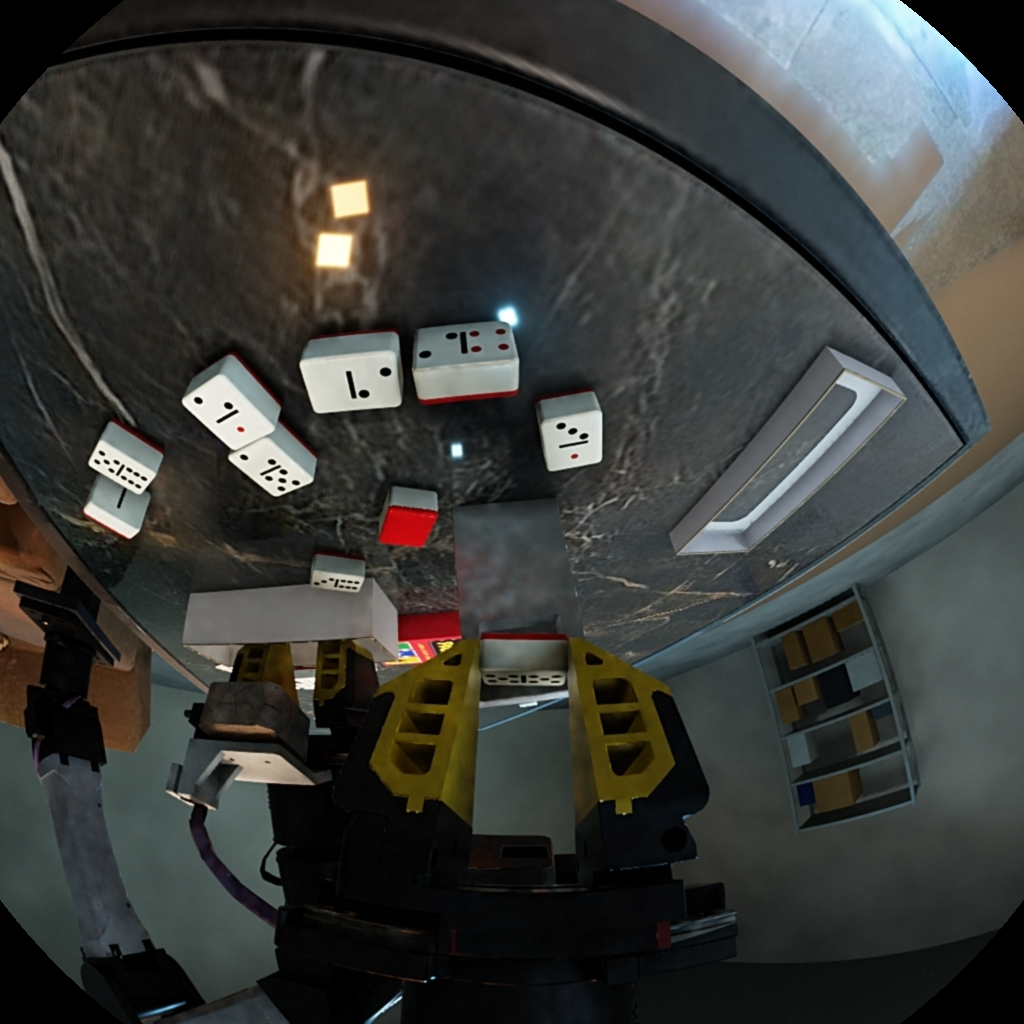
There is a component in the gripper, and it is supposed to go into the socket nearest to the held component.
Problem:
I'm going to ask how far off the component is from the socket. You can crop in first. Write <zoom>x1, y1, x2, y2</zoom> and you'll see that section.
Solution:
<zoom>430, 570, 660, 800</zoom>
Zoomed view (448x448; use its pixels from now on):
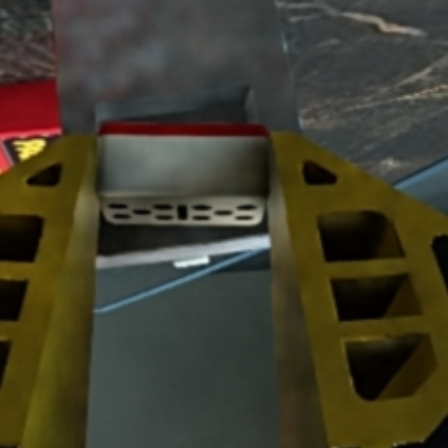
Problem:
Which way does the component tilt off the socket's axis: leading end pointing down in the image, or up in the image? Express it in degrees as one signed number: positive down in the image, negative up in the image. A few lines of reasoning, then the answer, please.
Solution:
Leading end at (184, 192)
20 mm back along its center line: (182, 162)
If it were straight, that would be at (190, 166)
The difference has a component of 4.2 px up in the image
At about 5.72 px/mm, that's 4.2 / 5.72 = 0.7 mm
Its rear end leans asin(0.7 / 20) = 2° that way, so its leading end points down in the image
So: +2
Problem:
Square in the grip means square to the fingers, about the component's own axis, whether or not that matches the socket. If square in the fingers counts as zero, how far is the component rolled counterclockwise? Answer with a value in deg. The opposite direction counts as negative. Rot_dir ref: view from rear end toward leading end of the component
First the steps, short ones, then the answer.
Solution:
Across its leading end, its midline runs from (108, 190) to (260, 192)
Square in the fingers, that would run from (107, 192) to (260, 191)
So it's rolled about 1° clockwise
So: -1
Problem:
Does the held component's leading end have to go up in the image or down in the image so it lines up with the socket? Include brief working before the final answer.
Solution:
Leading end at (184, 192), socket at (179, 134)
Gap along the axis ≈ 10.3 mm
Pushed straight in, it lands at (181, 203)
Its miss has a component of 69.7 px down in the image
Scale that way ≈ 4.72 px/mm
Offset = 69.7 / 4.72 = 14.8 mm
So: Up
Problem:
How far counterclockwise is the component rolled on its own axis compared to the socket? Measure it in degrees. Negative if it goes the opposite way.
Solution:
-9
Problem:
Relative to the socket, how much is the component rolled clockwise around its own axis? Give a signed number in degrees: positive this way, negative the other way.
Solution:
+9
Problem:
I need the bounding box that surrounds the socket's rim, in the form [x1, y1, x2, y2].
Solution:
[93, 84, 267, 184]
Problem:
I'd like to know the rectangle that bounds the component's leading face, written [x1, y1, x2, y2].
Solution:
[106, 158, 260, 226]
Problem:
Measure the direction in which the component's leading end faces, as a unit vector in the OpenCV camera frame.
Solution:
[0.04, 0.58, 0.82]
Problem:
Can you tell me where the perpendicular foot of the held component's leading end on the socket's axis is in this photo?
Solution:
(182, 118)
